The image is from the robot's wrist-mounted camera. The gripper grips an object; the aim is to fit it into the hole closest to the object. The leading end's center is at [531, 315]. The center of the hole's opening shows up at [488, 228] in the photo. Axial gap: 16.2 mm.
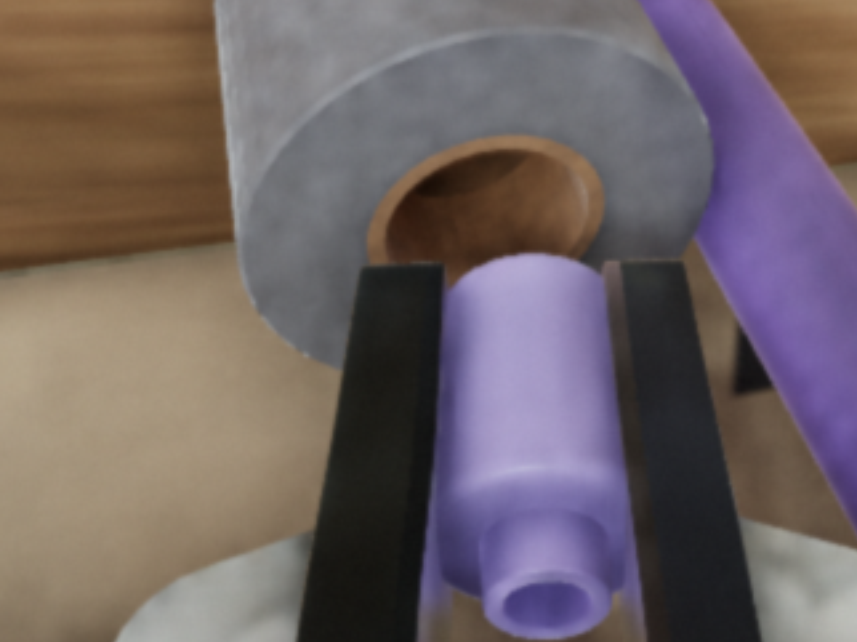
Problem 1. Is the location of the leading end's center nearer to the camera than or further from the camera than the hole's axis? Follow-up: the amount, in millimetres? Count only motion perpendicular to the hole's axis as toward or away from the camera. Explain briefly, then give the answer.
Leading end at [531, 315], hole at [488, 228]
Gap along the axis ≈ 16.2 mm
Pushed straight in, it lands at [487, 186]
Its miss has a component of 39.2 px nearer to the camera
Scale that way ≈ 7.02 px/mm
Offset = 39.2 / 7.02 = 5.6 mm
Final answer: nearer, 5.6 mm
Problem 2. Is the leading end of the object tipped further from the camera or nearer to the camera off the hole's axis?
further
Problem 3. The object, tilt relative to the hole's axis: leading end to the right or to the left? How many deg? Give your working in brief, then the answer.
Leading end at [531, 315]
20 mm back along its center line: [538, 529]
If it were straight, that would be at [603, 527]
The difference has a component of 61.9 px to the left
At about 13.94 px/mm, that's 61.9 / 13.94 = 4.4 mm
Its back end leans asin(4.4 / 20) = 13° that way, so its leading end points to the right
Final answer: right, 13 deg
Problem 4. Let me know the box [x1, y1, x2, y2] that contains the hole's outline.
[384, 149, 588, 299]
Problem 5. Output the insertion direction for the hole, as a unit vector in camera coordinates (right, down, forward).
[-0.27, -0.60, 0.76]
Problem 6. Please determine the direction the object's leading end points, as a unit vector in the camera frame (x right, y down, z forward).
[-0.03, -0.58, 0.81]
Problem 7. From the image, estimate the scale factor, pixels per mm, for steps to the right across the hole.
10.1
